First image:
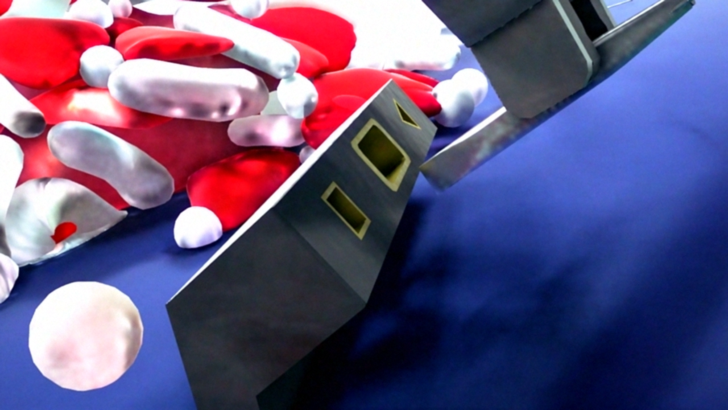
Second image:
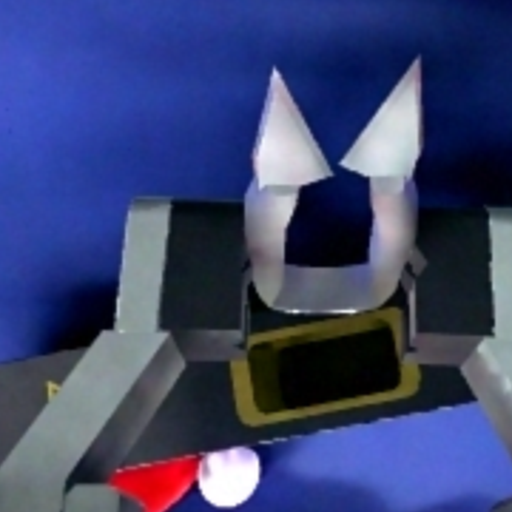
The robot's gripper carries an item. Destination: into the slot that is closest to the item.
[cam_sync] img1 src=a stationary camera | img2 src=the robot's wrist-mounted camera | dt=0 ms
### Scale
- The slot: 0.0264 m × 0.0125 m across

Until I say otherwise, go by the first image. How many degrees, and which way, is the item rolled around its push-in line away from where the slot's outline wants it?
9.5° clockwise.
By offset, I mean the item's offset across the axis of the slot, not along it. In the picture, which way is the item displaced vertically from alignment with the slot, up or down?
Down
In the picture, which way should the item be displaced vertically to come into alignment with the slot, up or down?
Up
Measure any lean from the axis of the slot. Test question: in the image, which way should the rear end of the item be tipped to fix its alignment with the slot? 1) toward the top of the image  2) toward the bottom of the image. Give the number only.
1
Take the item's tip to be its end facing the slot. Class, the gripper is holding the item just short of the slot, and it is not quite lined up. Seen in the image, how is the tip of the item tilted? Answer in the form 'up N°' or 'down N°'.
up 4.3°
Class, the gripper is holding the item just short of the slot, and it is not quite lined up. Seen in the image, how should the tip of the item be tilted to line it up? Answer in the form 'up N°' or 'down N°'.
down 4.3°
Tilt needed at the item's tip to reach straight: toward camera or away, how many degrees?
Toward, 11.1°
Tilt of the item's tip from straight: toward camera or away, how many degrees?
Away, 11.1°
